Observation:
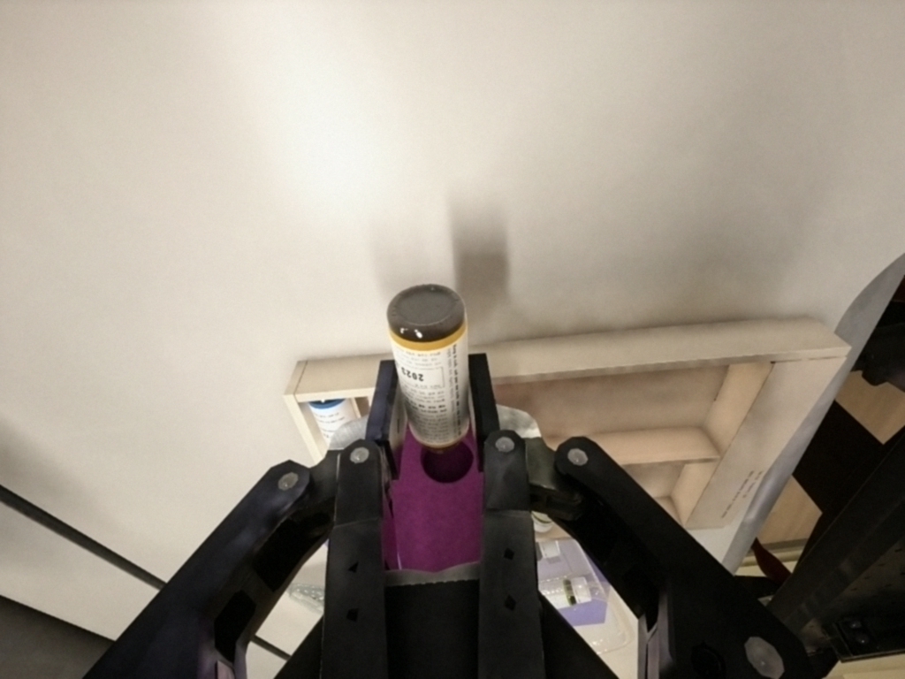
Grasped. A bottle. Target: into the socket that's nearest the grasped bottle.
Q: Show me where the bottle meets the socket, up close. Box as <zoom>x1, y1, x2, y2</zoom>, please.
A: <zoom>260, 230, 530, 500</zoom>
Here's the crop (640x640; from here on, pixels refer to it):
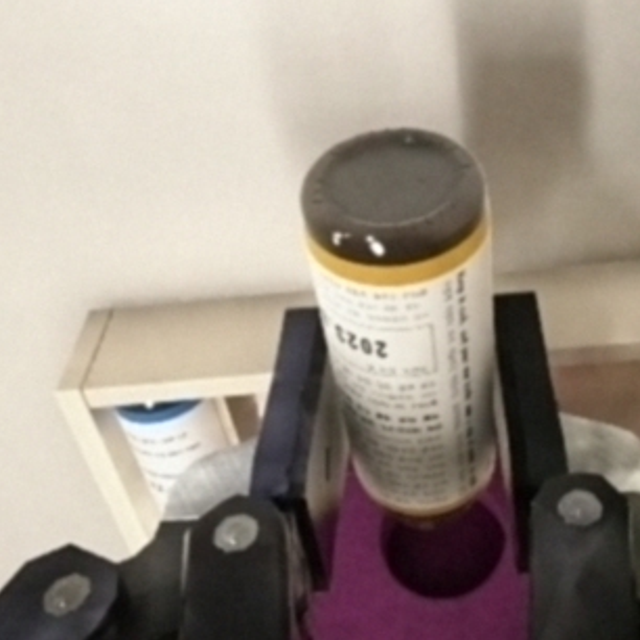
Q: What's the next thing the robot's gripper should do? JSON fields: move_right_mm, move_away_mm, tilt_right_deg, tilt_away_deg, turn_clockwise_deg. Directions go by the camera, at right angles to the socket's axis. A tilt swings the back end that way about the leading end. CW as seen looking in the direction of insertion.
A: {"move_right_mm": 0.1, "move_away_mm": 0.1, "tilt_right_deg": -4, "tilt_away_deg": -8, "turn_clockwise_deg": 0}
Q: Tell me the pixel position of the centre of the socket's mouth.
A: (442, 533)
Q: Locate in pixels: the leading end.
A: (429, 488)
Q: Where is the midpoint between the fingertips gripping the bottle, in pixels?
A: (417, 343)
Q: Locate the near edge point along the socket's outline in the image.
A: (458, 596)
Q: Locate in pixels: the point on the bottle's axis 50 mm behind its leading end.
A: (405, 290)
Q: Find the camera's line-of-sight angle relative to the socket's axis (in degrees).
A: 20°
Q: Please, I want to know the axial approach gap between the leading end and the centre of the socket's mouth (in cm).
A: 2.3 cm
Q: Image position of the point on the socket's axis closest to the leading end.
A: (430, 487)
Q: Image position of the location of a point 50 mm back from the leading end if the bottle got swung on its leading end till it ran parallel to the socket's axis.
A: (390, 338)
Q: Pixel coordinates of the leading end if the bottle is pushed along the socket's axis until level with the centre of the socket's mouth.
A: (441, 534)
